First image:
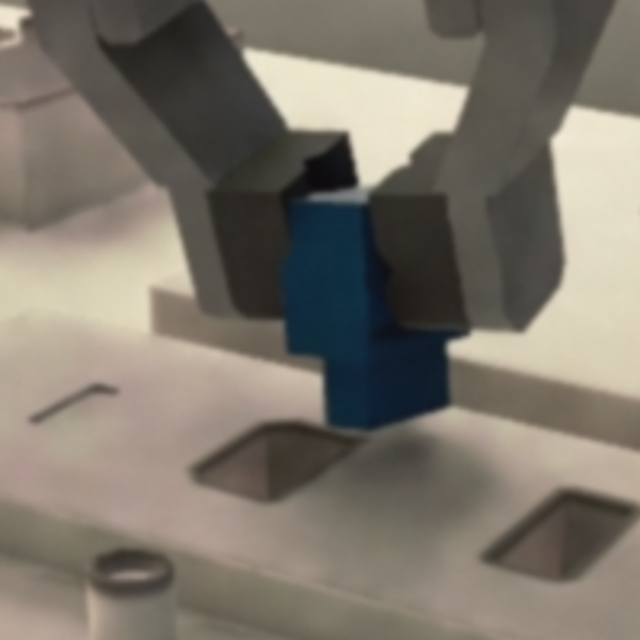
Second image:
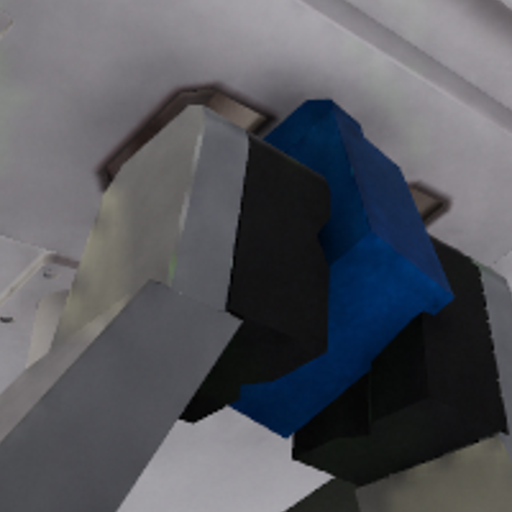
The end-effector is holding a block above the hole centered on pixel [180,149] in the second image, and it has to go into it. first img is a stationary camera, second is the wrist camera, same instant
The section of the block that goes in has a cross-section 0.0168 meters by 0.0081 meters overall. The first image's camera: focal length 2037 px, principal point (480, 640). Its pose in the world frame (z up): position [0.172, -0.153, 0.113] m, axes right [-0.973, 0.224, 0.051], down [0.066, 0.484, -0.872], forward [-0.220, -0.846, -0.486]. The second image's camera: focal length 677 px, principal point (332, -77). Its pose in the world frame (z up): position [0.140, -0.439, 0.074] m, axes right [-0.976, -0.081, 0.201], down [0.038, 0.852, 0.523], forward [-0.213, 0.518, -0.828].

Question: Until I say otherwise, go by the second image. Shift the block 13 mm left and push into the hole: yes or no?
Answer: No. Tilt the block's rear end 13° farther from the camera, pivoting on its leading end. Roll it 7° counterclockwise, as seen from its rear end. Then make that move, and guide it straight in.
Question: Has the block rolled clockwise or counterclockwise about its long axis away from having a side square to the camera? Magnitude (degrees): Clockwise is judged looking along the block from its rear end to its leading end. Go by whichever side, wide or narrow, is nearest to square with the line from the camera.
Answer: 34° counterclockwise
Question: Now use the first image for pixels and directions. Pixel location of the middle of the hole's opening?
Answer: (274, 456)
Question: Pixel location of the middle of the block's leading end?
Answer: (383, 416)
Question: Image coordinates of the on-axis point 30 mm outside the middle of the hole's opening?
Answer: (274, 205)
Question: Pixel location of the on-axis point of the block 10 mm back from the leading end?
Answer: (380, 331)
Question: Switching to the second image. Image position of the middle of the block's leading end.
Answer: (290, 150)
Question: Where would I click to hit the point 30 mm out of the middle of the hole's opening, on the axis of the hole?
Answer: (185, 422)
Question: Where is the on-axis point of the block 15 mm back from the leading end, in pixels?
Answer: (309, 244)
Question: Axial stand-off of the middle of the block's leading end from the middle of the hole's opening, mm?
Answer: 4 mm
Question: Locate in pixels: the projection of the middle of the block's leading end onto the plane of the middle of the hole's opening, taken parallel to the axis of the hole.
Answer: (286, 127)
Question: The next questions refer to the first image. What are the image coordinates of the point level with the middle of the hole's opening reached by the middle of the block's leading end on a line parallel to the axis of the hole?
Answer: (382, 444)
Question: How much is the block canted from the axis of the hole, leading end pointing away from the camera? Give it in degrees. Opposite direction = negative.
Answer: -12
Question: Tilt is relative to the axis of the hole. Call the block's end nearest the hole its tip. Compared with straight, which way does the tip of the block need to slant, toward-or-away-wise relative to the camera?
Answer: Away from the camera
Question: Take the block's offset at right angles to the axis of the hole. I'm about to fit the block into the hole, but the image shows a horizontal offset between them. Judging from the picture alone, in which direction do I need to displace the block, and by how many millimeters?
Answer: Left, 13 mm.
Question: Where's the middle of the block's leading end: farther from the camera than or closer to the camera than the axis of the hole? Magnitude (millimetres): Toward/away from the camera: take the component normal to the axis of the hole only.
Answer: 4 mm farther
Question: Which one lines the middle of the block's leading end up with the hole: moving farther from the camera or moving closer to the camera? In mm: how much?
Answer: 4 mm closer
